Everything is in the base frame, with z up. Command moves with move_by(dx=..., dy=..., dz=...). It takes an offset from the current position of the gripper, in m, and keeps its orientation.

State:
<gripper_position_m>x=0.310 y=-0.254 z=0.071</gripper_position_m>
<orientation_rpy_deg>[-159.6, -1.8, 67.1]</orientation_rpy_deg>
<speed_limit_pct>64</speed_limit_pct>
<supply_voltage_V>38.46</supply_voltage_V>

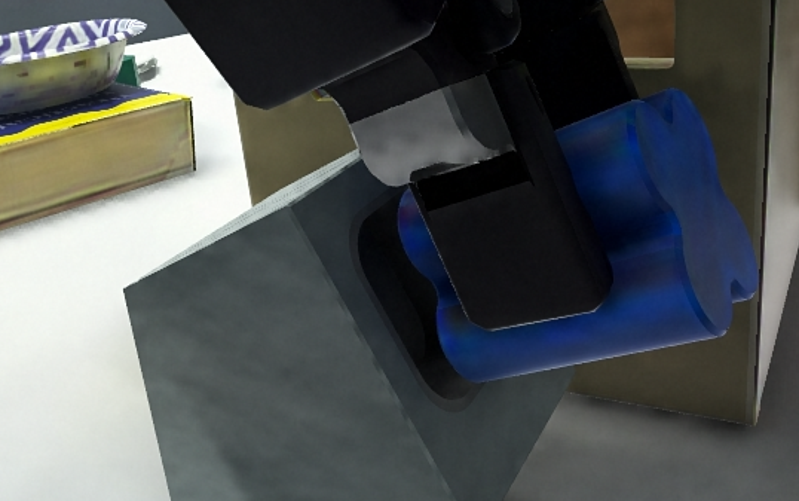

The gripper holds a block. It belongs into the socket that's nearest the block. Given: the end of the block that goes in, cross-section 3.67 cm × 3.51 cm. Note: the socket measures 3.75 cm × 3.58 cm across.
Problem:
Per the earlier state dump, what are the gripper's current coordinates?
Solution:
x=0.310 y=-0.254 z=0.071
